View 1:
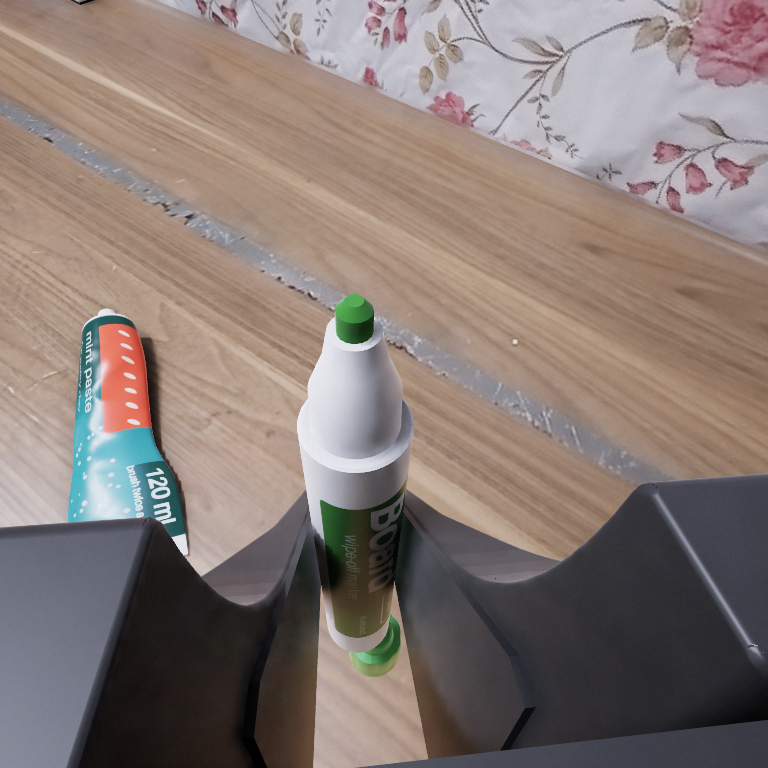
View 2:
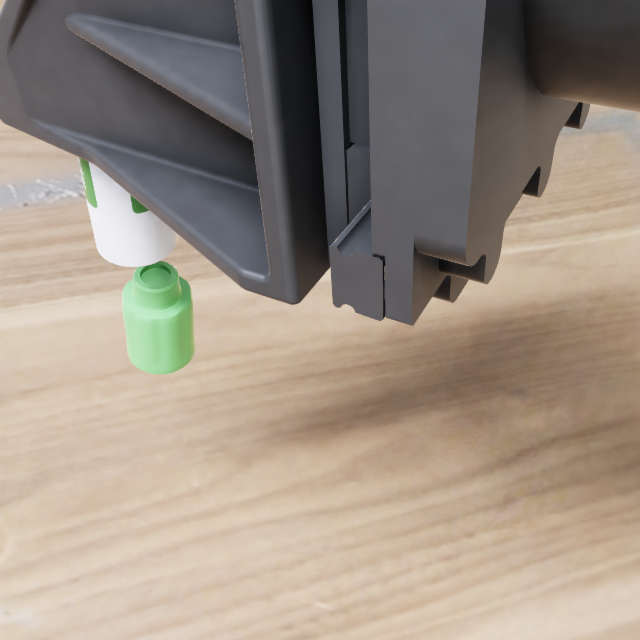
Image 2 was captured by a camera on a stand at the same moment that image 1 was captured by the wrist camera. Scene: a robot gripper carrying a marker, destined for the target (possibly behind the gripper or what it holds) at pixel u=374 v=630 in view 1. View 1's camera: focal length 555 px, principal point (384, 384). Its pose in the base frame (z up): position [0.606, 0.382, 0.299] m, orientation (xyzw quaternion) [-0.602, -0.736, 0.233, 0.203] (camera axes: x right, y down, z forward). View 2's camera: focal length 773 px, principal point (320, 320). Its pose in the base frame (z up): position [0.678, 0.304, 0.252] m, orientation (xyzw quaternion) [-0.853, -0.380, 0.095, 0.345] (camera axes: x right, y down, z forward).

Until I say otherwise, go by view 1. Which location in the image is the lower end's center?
(358, 620)

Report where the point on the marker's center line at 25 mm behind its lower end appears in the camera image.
(357, 587)

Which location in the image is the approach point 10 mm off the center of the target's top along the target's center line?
(375, 622)

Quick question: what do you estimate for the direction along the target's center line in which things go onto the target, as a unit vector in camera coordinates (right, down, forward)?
[-0.02, 0.59, 0.81]

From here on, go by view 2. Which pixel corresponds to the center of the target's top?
(155, 274)

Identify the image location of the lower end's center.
(137, 242)

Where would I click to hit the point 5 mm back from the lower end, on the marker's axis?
(134, 224)

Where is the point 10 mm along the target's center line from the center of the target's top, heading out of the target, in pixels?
(152, 243)

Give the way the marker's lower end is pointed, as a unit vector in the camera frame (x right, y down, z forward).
[-0.04, 0.70, 0.71]

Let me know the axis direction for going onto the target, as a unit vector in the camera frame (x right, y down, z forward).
[-0.10, 0.66, 0.74]

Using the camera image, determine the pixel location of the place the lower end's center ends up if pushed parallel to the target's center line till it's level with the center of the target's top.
(142, 286)

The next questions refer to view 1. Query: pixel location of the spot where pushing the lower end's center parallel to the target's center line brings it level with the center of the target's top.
(359, 631)

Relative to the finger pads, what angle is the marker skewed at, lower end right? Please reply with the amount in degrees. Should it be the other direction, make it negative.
0

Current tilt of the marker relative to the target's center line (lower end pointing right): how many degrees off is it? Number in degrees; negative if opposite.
-1

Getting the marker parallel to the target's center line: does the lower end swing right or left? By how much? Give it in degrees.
1 deg right

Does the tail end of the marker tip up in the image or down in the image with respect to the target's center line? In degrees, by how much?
5 deg up

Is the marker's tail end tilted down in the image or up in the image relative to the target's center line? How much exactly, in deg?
5 deg up

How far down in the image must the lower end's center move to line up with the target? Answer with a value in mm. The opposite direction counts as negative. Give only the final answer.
0

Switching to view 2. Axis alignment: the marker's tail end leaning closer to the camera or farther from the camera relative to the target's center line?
Farther

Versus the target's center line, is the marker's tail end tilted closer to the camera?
No
